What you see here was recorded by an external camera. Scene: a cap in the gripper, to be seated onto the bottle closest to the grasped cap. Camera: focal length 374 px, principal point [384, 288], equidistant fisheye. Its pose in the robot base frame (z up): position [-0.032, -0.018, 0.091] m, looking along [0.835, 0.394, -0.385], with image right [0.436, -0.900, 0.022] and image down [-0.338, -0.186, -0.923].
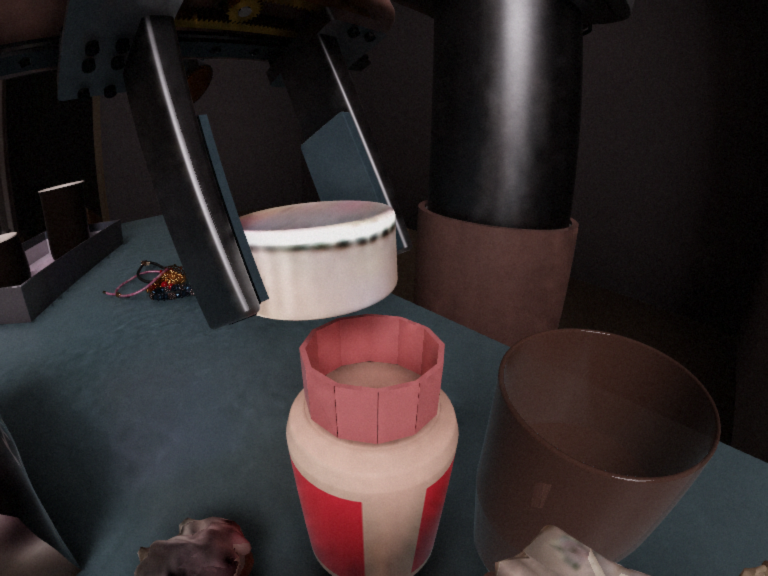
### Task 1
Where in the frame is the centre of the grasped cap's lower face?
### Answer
[316, 286]
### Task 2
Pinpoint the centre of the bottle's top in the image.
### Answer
[372, 346]
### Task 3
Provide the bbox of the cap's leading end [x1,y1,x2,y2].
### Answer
[236, 262, 397, 322]
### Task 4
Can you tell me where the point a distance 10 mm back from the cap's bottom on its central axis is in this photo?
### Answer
[312, 248]
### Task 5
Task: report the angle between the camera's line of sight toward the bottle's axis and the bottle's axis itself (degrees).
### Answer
58°
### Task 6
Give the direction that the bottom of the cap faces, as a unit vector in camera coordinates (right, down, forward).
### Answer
[0.05, 0.93, 0.36]
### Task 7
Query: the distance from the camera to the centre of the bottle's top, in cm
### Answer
9.0 cm
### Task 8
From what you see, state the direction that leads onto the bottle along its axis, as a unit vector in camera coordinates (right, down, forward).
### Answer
[-0.02, 0.92, 0.38]
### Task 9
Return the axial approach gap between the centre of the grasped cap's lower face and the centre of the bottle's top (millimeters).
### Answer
11.2 mm
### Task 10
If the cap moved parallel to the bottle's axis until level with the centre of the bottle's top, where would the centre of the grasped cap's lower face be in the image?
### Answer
[318, 325]
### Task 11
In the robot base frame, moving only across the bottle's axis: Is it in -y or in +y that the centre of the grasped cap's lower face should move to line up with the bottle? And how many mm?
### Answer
-y, 17.3 mm
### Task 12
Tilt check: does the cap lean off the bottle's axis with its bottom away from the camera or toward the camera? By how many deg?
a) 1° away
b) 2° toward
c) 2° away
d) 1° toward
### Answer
b
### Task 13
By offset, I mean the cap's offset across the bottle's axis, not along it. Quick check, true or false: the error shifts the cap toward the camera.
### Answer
False
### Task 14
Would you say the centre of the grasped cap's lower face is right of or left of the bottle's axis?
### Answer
left
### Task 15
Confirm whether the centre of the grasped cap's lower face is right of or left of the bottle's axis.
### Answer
left
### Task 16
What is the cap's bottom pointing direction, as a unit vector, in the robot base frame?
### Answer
[0.01, -0.07, -1.00]
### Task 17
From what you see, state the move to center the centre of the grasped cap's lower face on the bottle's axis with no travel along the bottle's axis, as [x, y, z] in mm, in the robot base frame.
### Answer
[-2.4, -17.3, 0.0]
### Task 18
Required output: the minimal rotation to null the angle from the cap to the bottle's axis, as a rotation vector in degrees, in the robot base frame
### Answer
[4, 0, 0]
